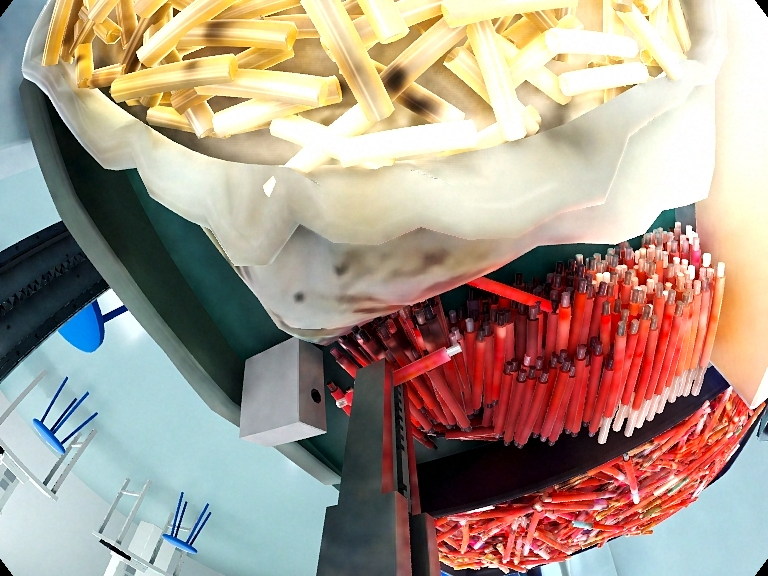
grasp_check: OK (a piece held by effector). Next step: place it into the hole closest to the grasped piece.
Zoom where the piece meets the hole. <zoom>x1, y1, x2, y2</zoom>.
<zoom>260, 370, 360, 470</zoom>
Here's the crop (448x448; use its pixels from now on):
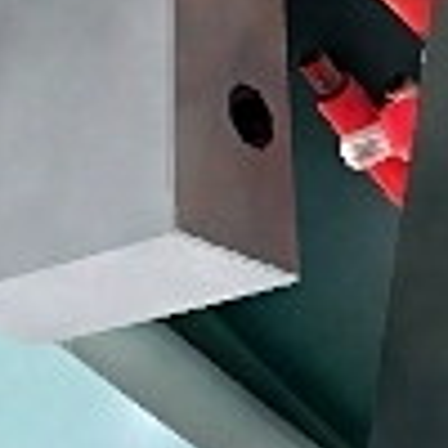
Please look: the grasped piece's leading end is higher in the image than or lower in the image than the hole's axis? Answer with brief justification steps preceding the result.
Leading end at (346, 155), hole at (251, 116)
Gap along the axis ≈ 11.3 mm
Pushed straight in, it lands at (246, 187)
Its miss has a component of 66.1 px down in the image
Scale that way ≈ 10.82 px/mm
Offset = 66.1 / 10.82 = 6.1 mm
Final answer: lower
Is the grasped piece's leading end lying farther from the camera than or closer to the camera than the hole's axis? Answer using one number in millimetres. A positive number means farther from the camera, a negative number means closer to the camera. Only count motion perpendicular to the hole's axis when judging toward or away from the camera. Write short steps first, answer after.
Leading end at (346, 155), hole at (251, 116)
Gap along the axis ≈ 11.3 mm
Pushed straight in, it lands at (246, 187)
Its miss has a component of 29.2 px closer to the camera
Scale that way ≈ 6.15 px/mm
Offset = 29.2 / 6.15 = 4.7 mm
Final answer: -4.7
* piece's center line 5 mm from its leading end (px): (394, 134)
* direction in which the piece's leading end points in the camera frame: [-0.86, 0.48, 0.19]
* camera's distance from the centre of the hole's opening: 13.8 cm
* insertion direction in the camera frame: [-0.87, 0.42, 0.27]
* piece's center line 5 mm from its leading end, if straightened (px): (394, 139)
